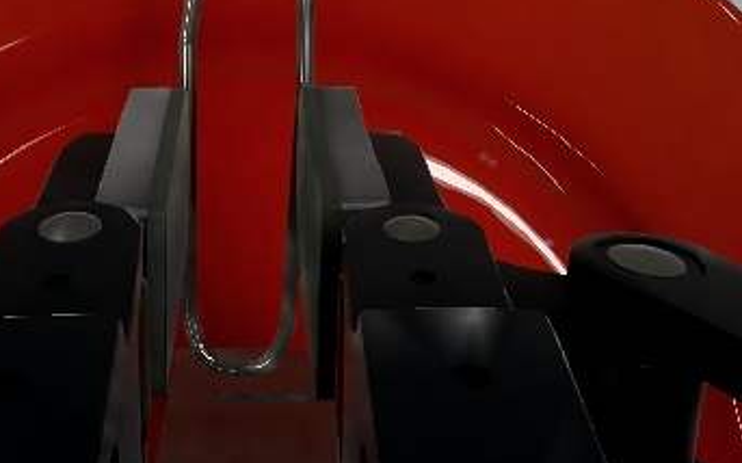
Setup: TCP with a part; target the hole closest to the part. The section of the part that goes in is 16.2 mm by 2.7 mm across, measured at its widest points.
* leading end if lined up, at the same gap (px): (276, 361)
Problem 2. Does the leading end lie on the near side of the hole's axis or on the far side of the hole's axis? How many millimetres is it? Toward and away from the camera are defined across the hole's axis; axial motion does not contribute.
near side, 7.8 mm
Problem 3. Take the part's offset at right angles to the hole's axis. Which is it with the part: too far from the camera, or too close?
Too close to the camera, 7.8 mm.
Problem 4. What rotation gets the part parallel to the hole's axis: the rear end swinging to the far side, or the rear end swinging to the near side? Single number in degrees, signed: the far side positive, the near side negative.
10.0
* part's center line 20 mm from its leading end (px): (239, 233)
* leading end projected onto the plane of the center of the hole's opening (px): (234, 413)
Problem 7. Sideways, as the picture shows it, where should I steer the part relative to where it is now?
Further right
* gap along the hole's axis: 5.2 mm
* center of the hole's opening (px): (275, 397)
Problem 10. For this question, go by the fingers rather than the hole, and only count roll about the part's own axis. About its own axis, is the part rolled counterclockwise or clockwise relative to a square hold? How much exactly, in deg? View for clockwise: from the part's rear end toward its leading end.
clockwise, 14.8°
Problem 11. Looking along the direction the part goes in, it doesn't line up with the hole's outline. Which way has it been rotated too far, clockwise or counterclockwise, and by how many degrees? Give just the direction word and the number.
clockwise 15.6
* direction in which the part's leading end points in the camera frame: [-0.03, 0.96, 0.26]
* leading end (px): (235, 375)
